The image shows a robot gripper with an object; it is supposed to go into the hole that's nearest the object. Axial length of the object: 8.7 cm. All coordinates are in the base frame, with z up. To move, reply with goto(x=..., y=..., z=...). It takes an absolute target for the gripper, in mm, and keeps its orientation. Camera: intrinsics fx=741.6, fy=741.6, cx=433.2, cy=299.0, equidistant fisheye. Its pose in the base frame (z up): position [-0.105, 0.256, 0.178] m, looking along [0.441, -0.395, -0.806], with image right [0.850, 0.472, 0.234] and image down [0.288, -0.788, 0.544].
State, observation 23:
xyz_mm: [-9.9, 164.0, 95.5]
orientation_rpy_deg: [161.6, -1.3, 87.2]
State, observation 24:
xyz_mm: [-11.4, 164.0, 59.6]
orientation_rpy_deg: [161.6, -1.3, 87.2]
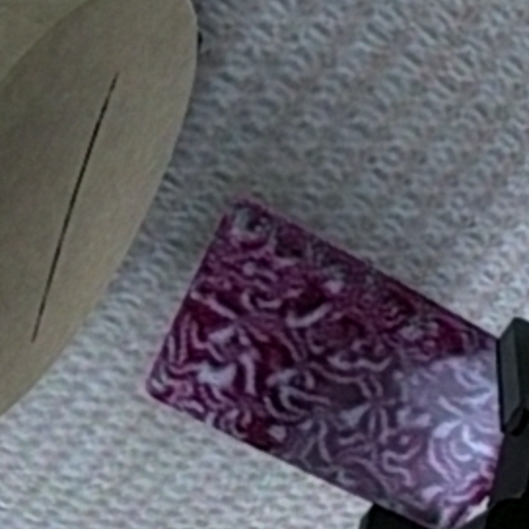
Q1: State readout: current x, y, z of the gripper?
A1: [-11.4, 164.0, 59.6]
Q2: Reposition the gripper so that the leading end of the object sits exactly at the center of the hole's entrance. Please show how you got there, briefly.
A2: Now at [-11.4, 164.0, 59.6]
Move by [-28.9, 20.3, 17.9]
x: -11.4 - 28.9 = -40.3
y: 164.0 + 20.3 = 184.3
z: 59.6 + 17.9 = 77.5
Final answer: goto(x=-40.3, y=184.3, z=77.5)
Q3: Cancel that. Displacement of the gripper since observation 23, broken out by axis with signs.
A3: [-1.5, 0.0, -35.9]
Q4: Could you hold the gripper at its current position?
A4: goto(x=-11.4, y=164.0, z=59.6)
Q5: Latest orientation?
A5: [161.6, -1.3, 87.2]
